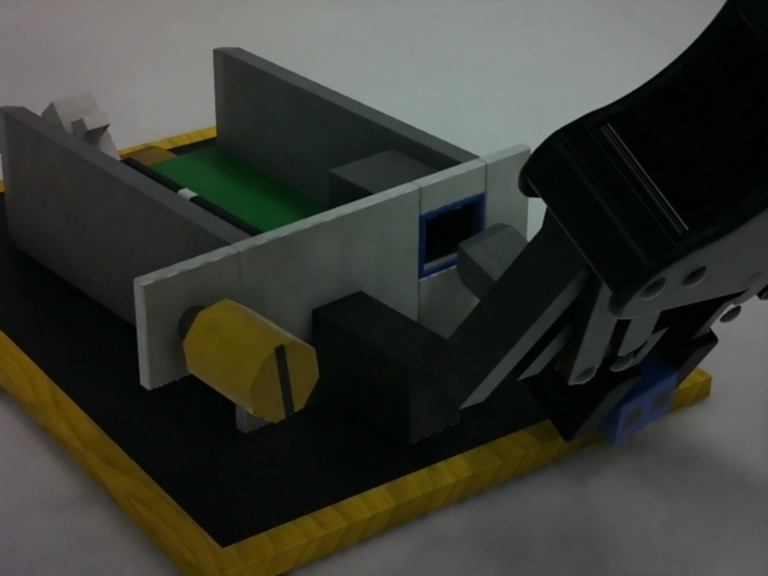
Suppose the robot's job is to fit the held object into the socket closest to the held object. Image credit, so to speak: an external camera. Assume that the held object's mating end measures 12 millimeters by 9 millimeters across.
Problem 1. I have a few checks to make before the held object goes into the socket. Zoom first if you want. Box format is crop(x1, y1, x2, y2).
crop(400, 180, 520, 300)
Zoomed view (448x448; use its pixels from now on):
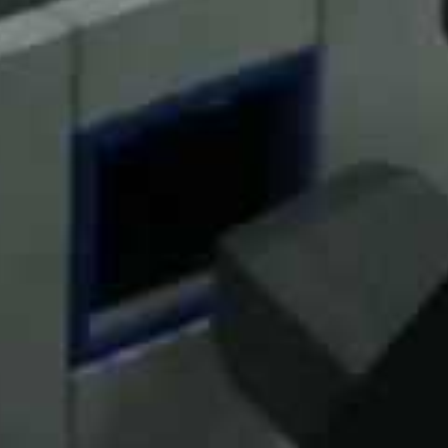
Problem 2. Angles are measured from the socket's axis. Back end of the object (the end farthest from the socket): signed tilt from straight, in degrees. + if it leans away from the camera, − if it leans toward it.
9°
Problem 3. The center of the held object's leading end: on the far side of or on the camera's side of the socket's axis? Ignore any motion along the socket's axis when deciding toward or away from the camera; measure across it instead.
far side
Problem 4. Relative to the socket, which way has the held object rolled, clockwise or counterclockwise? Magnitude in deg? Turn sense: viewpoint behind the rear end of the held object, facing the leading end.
counterclockwise, 12°
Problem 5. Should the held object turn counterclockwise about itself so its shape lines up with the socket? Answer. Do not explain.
no
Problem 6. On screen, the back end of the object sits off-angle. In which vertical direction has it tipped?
Down
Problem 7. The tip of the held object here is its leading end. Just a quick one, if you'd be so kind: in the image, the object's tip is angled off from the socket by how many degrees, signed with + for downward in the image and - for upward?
-15°
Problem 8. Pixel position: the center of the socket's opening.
[195, 208]
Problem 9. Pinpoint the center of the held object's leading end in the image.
[286, 241]
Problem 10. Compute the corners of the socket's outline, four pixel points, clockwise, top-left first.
[99, 153], [293, 81], [287, 261], [96, 336]
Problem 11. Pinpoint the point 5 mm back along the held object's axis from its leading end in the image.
[347, 299]
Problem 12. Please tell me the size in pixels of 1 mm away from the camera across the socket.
12.7
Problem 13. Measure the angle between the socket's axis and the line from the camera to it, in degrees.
49°
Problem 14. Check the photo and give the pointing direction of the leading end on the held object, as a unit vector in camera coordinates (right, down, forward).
[-0.60, -0.62, 0.52]
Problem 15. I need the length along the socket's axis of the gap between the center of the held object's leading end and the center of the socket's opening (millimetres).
4.0 mm
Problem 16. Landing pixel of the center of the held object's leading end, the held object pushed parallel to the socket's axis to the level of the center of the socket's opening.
[234, 214]
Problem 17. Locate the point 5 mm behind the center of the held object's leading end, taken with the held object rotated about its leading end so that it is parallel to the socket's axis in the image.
[353, 274]
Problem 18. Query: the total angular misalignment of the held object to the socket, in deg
18°
